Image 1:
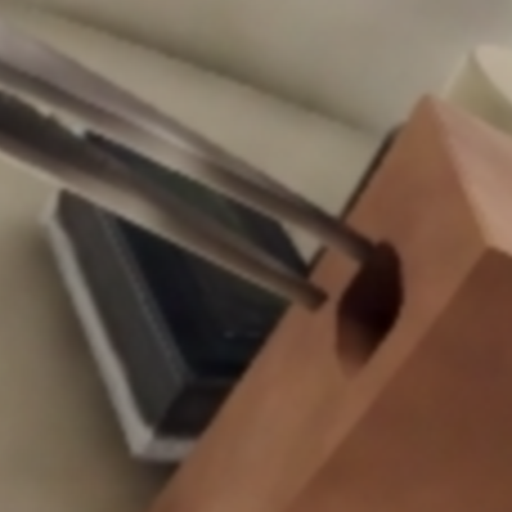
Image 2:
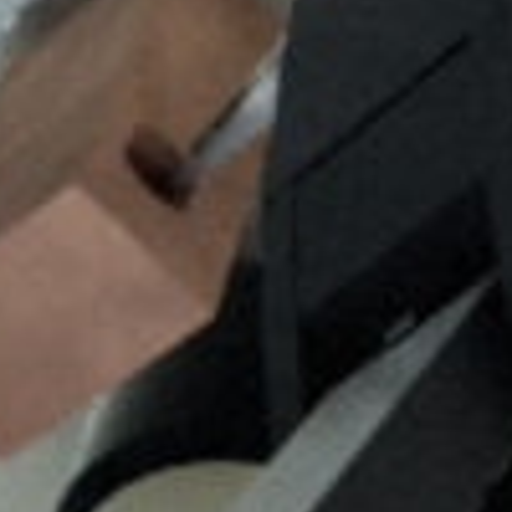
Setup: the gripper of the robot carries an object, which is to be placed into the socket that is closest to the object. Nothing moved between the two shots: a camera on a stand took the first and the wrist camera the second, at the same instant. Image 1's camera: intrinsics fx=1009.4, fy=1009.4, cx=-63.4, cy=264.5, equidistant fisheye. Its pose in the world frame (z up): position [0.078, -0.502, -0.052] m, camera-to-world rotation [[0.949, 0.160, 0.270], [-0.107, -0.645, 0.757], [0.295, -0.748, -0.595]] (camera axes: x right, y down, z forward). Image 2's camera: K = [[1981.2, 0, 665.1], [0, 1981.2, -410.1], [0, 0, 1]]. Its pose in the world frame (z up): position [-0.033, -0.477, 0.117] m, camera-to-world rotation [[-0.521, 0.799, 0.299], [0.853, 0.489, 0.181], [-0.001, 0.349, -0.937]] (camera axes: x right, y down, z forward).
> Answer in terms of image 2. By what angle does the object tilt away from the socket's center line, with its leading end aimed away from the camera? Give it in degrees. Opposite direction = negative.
13.8
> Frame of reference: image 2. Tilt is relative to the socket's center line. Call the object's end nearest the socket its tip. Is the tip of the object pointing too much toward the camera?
No
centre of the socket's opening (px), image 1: (367, 307)
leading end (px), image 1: (343, 278)
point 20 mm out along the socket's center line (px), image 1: (140, 210)
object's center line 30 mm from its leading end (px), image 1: (20, 97)
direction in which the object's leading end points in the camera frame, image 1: [0.88, 0.42, 0.24]
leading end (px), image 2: (183, 168)
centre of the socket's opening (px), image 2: (161, 167)
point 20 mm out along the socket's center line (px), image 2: (280, 82)
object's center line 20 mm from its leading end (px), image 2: (275, 87)
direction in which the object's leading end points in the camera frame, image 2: [-0.66, 0.61, 0.44]
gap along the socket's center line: 0.0025 m
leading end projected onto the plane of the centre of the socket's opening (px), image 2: (168, 178)
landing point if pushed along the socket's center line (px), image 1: (369, 289)
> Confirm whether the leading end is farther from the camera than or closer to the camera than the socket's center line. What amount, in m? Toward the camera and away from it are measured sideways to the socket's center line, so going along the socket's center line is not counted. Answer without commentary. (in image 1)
farther, 0.0010 m
